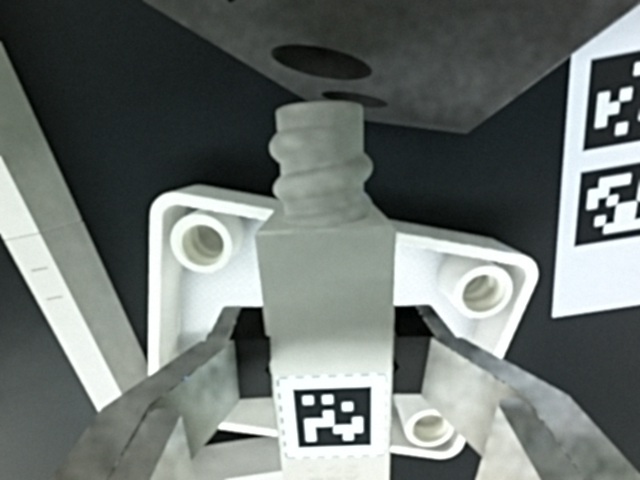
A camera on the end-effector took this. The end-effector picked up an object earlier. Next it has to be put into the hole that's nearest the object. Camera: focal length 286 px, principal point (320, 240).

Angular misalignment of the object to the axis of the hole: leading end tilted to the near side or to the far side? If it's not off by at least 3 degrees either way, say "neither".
neither

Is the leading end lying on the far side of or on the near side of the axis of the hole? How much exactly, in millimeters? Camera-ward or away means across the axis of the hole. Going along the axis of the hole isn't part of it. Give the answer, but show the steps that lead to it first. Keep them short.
Leading end at (319, 108), hole at (321, 64)
Gap along the axis ≈ 10.8 mm
Pushed straight in, it lands at (327, 55)
Its miss has a component of 10.1 px to the near side
Scale that way ≈ 1.3 px/mm
Offset = 10.1 / 1.3 = 7.8 mm
Final answer: near side, 7.8 mm

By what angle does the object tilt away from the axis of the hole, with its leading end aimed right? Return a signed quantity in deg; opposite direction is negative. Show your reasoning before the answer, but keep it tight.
Leading end at (319, 108)
50 mm back along its center line: (328, 301)
If it were straight, that would be at (291, 298)
The difference has a component of 36.7 px right
At about 3.53 px/mm, that's 36.7 / 3.53 = 10.4 mm
Its back end leans asin(10.4 / 50) = 12° that way, so its leading end points left
Final answer: -12

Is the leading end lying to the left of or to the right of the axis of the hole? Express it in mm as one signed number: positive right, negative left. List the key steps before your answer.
Leading end at (319, 108), hole at (321, 64)
Gap along the axis ≈ 10.8 mm
Pushed straight in, it lands at (327, 55)
Its miss has a component of 4.0 px right
Scale that way ≈ 4.29 px/mm
Offset = 4.0 / 4.29 = 0.9 mm
Final answer: 0.9
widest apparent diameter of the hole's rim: 104 px
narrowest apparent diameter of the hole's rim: 30 px
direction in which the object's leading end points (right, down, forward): [-0.05, -0.96, -0.29]
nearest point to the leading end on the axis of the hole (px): (314, 112)
